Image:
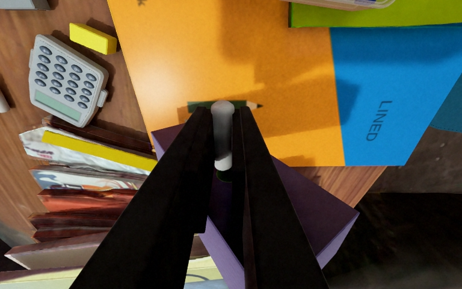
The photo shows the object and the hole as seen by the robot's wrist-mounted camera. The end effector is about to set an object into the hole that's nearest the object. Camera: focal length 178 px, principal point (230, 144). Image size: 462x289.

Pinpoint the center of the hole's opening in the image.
(228, 173)
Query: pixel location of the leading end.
(223, 166)
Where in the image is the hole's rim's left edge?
(217, 173)
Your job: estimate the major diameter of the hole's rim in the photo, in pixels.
24
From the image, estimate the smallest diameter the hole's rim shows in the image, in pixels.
16
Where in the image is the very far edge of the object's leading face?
(223, 161)
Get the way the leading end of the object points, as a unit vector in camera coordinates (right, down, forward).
[-0.02, 0.84, 0.55]
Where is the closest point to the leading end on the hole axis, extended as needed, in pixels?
(228, 168)
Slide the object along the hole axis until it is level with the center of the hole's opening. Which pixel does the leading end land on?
(223, 171)
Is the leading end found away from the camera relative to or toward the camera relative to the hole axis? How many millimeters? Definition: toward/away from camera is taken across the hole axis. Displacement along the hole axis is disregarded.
1.5 mm away
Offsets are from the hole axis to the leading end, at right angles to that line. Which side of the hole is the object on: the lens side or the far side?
the far side
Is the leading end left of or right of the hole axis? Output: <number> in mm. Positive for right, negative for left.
-2.7
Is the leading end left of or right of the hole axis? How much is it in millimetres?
2.7 mm left
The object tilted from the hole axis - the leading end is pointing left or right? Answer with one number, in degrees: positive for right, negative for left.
-1
